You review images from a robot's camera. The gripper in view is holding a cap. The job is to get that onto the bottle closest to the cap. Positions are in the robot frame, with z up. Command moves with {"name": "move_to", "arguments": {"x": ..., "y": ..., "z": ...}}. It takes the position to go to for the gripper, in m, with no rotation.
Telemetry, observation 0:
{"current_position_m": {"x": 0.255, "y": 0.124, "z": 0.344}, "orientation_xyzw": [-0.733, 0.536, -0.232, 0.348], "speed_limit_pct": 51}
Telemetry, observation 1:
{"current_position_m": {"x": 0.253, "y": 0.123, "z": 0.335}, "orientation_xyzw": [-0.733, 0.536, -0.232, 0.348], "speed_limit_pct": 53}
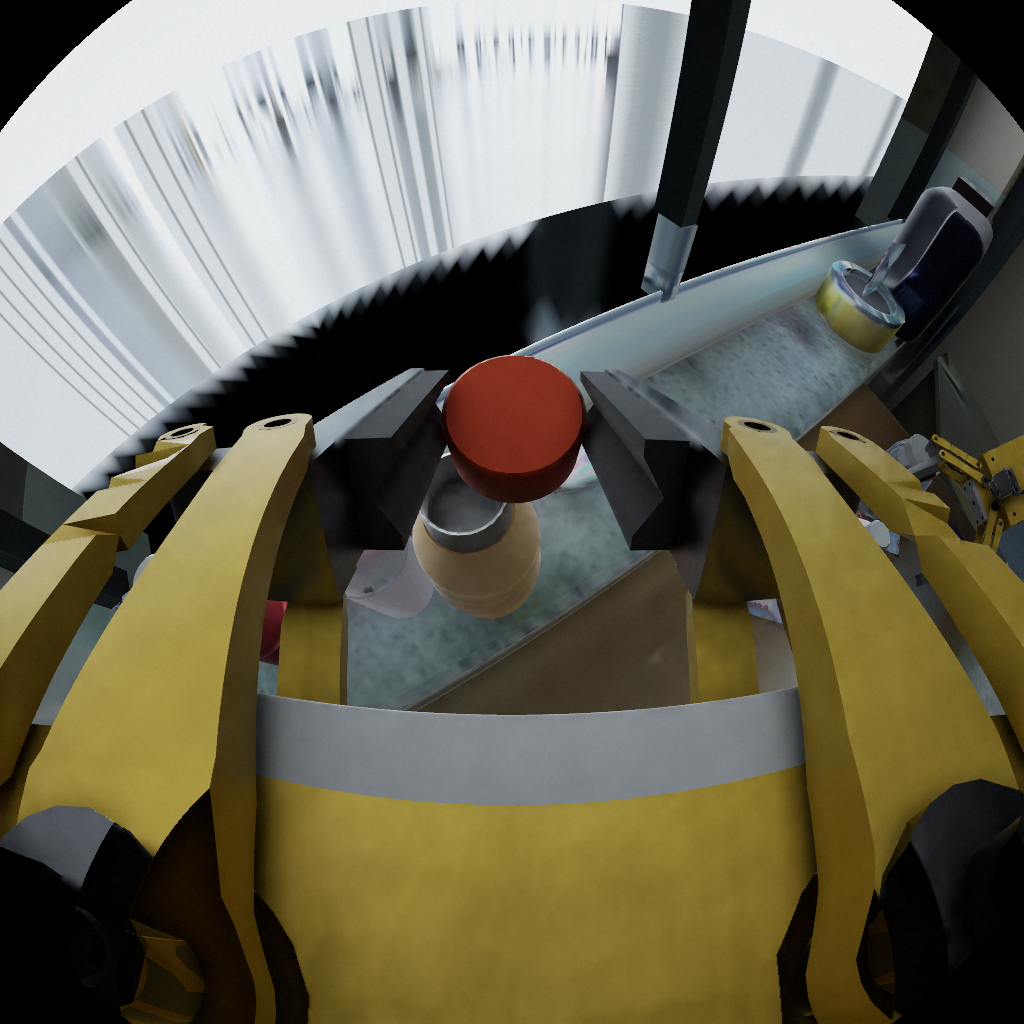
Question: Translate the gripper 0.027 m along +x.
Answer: {"name": "move_to", "arguments": {"x": 0.280, "y": 0.123, "z": 0.335}}
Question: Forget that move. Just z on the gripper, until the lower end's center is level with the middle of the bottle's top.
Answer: {"name": "move_to", "arguments": {"x": 0.253, "y": 0.123, "z": 0.307}}
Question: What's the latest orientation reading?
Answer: [-0.733, 0.536, -0.232, 0.348]
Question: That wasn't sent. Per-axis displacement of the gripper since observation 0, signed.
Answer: {"x": -0.002, "y": -0.001, "z": -0.009}
